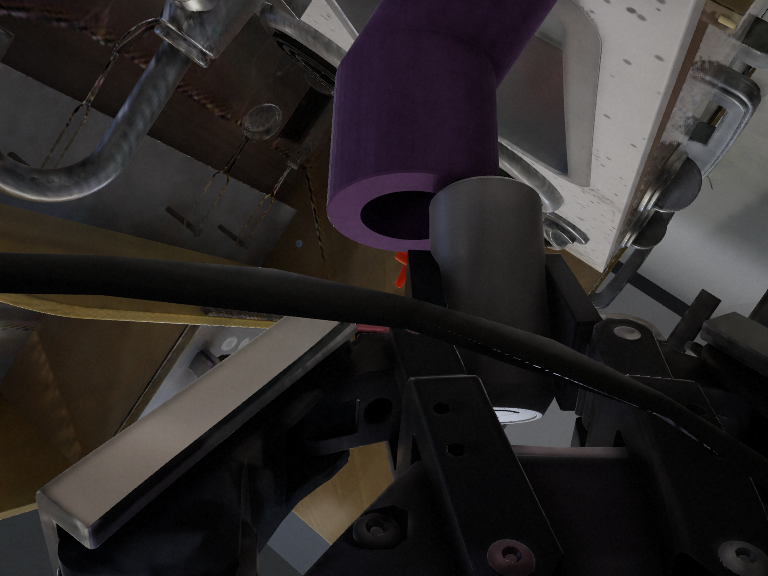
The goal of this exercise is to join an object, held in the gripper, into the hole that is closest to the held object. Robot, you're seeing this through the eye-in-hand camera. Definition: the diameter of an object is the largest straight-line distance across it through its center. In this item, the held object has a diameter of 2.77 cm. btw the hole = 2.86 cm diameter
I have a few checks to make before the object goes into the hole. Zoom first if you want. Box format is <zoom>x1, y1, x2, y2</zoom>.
<zoom>338, 40, 768, 470</zoom>
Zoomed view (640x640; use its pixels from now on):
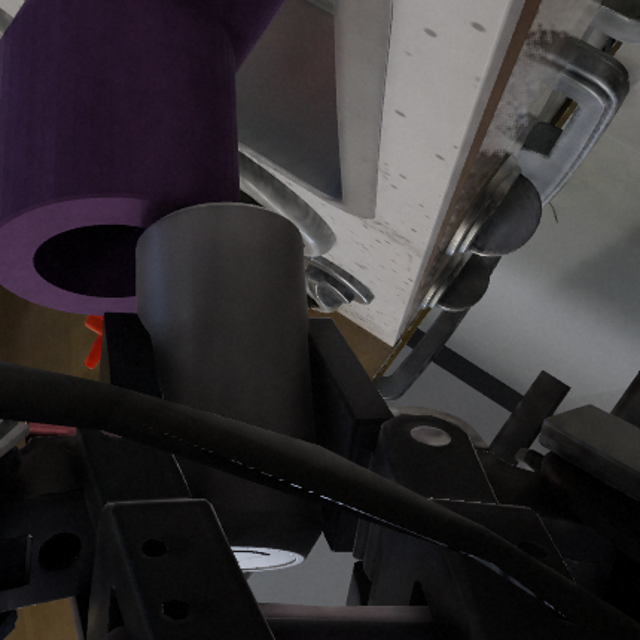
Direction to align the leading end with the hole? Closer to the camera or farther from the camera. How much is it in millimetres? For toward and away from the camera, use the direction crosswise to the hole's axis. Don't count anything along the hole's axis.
11.4 mm farther
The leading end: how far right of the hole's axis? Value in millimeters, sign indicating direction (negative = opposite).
18.6
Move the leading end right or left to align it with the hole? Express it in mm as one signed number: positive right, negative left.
-18.6
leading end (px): (218, 237)
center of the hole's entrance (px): (111, 263)
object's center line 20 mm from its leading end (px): (222, 347)
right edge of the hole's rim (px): (191, 262)
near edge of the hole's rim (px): (107, 224)
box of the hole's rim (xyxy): [33, 224, 190, 297]
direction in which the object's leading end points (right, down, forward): [0.02, -0.94, 0.35]
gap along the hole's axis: 1.3 mm
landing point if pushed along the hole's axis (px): (217, 230)
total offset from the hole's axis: 21.8 mm
